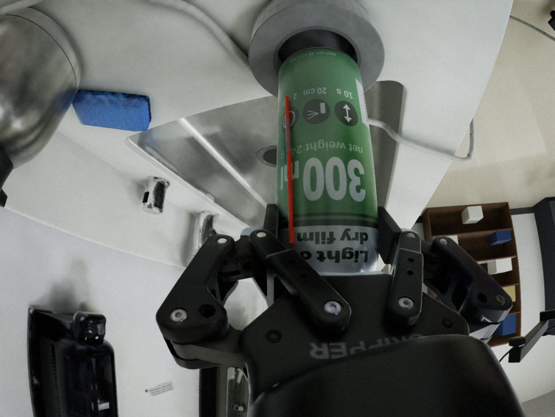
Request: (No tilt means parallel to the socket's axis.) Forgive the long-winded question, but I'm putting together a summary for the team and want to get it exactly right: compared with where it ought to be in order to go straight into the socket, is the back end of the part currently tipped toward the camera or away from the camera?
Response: Away
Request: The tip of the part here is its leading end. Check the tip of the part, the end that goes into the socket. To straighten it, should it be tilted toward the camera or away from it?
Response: Away from it
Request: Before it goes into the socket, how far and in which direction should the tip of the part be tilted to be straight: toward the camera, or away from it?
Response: 8.2° away from the camera
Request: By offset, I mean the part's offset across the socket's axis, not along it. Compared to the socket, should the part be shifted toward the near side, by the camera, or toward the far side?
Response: Toward the near side, 5 mm.
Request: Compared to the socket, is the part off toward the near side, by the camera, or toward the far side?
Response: Toward the far side, 5 mm.
